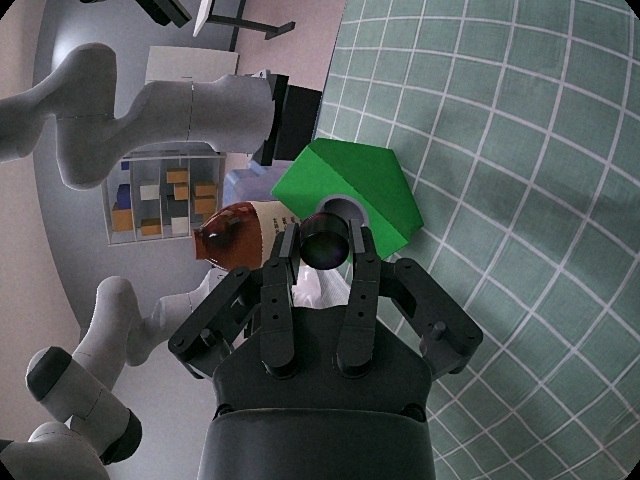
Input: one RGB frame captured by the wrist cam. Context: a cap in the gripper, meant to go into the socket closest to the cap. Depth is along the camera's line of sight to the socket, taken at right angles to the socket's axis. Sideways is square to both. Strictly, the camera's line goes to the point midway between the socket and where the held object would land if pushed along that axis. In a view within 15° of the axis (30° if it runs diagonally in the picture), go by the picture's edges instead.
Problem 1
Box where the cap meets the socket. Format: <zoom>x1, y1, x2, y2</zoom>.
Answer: <zoom>270, 160, 390, 280</zoom>
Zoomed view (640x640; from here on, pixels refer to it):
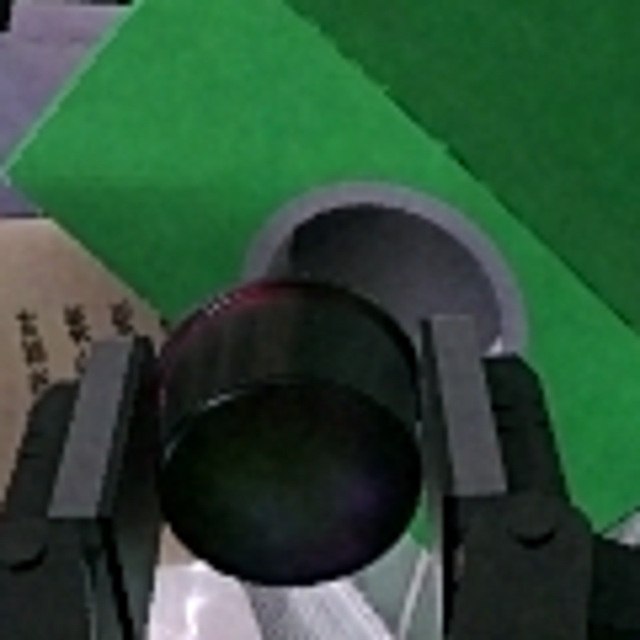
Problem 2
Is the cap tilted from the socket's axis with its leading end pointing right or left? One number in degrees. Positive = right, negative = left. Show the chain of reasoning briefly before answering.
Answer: Leading end at (287, 389)
20 mm back along its center line: (289, 491)
If it were straight, that would be at (233, 484)
The difference has a component of 52.2 px right
At about 8.86 px/mm, that's 52.2 / 8.86 = 5.9 mm
Its rear end leans asin(5.9 / 20) = 17° that way, so its leading end points left
Final answer: -17
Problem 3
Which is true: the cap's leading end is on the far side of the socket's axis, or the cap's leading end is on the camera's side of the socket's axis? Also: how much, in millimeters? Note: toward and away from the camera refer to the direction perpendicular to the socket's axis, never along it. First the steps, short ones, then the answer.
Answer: Leading end at (287, 389), socket at (380, 316)
Gap along the axis ≈ 31.7 mm
Pushed straight in, it lands at (356, 269)
Its miss has a component of 29.9 px towards the camera
Scale that way ≈ 5.85 px/mm
Offset = 29.9 / 5.85 = 5.1 mm
Final answer: Camera's side, 5.1 mm
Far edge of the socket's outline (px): (332, 401)
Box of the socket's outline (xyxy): [263, 204, 501, 419]
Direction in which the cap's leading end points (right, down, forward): [0.01, -0.59, 0.80]
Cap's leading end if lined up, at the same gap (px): (315, 440)
